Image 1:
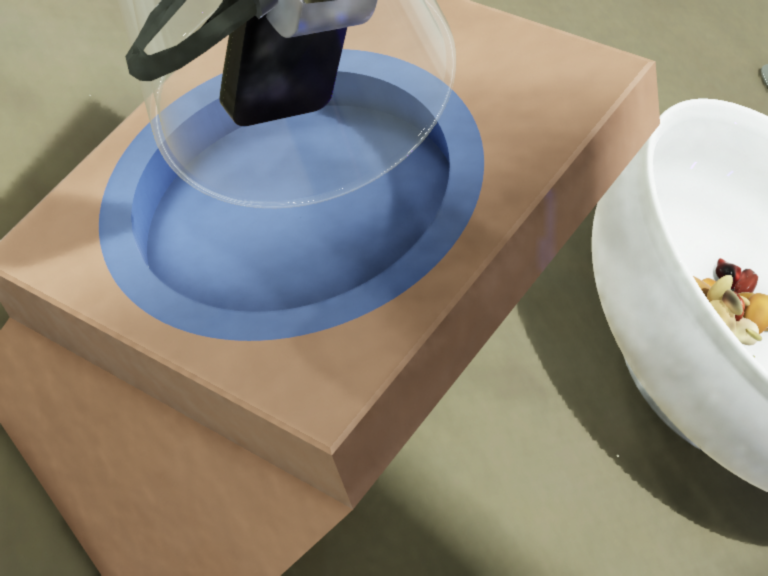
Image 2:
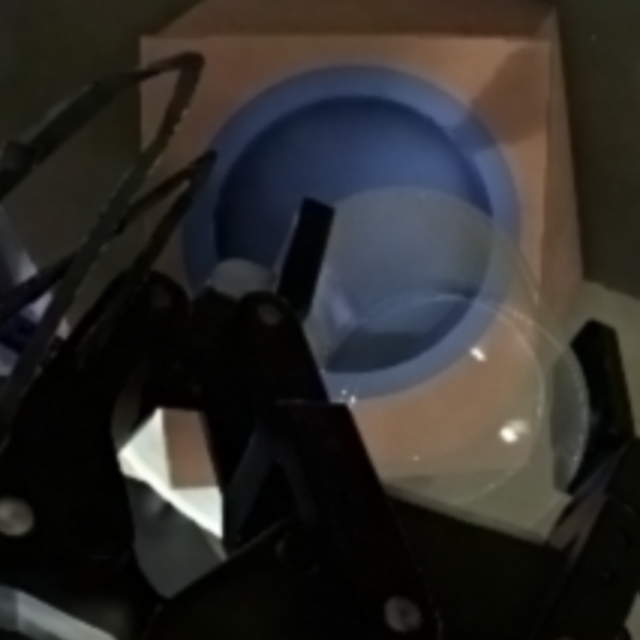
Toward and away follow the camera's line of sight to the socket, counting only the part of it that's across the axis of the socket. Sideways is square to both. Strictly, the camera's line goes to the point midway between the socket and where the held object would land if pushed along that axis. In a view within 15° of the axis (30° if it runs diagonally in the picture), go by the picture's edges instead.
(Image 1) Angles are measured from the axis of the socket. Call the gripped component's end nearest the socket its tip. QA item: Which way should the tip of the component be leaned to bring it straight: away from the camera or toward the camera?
The tip should be leaned 6° toward the camera.

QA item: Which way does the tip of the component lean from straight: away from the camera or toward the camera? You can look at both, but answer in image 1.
The tip leans 6° away from the camera.

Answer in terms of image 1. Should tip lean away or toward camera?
toward

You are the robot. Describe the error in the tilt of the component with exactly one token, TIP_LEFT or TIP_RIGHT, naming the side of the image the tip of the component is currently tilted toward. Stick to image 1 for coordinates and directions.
TIP_RIGHT

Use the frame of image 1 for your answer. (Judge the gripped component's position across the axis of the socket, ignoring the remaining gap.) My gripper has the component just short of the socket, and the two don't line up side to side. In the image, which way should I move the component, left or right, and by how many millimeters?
Left, 10.6 mm

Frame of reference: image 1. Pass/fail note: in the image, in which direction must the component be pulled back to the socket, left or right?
Left

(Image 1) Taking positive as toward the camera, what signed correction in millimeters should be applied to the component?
+23.5 mm
